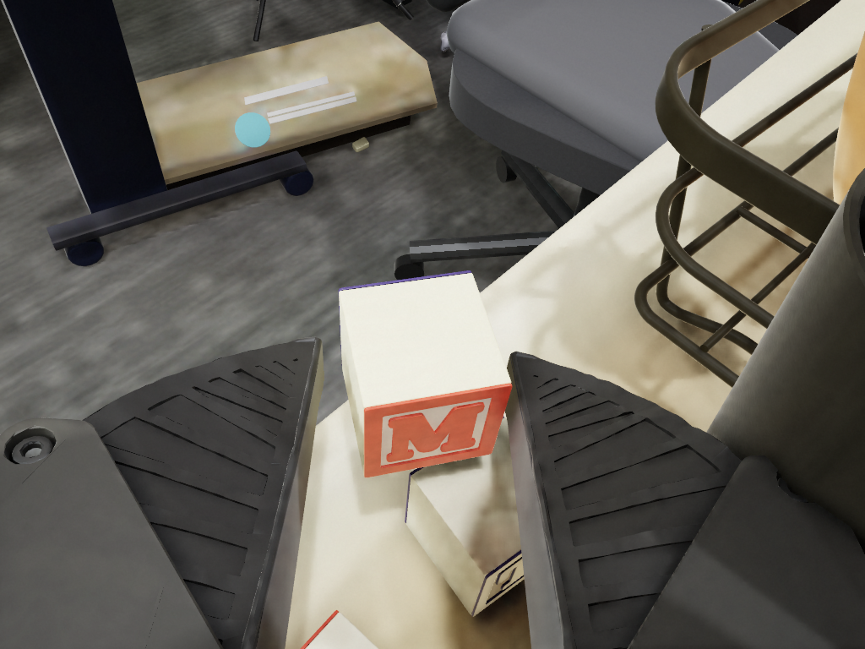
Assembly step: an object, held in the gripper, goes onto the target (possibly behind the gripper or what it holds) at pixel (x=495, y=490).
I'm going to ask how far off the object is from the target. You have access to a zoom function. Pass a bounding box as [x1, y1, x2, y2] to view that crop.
[80, 139, 590, 649]
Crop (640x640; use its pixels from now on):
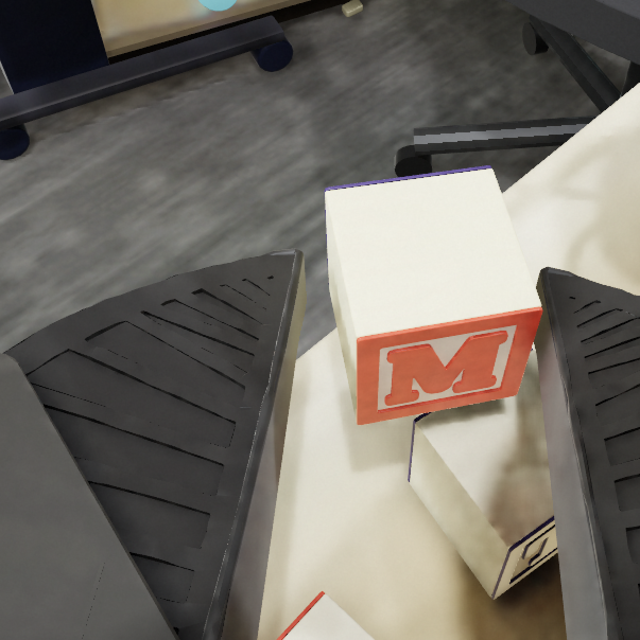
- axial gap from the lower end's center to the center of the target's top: 11.8 mm
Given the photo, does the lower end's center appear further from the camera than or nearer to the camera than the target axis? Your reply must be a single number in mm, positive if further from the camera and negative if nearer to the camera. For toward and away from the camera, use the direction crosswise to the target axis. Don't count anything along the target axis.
10.3
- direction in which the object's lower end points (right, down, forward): [-0.08, 0.60, 0.80]
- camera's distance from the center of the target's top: 17.5 cm
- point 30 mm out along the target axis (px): (547, 360)
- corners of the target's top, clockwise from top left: (411, 419), (532, 345), (634, 462), (510, 552)
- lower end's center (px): (419, 338)
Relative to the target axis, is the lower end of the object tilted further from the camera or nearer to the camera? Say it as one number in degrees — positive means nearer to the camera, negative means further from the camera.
-1
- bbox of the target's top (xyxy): [411, 345, 634, 552]
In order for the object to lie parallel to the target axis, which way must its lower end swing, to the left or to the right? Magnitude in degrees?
1 degree right
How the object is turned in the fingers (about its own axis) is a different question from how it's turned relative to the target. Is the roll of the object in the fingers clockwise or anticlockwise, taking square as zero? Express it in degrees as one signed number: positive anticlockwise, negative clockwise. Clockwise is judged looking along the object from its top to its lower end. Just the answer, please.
14
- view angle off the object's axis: 31 degrees
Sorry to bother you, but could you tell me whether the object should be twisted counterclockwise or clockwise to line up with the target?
Counterclockwise
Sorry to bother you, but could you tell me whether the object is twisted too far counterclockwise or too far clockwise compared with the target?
Clockwise
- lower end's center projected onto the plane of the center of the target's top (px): (416, 369)
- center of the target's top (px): (522, 440)
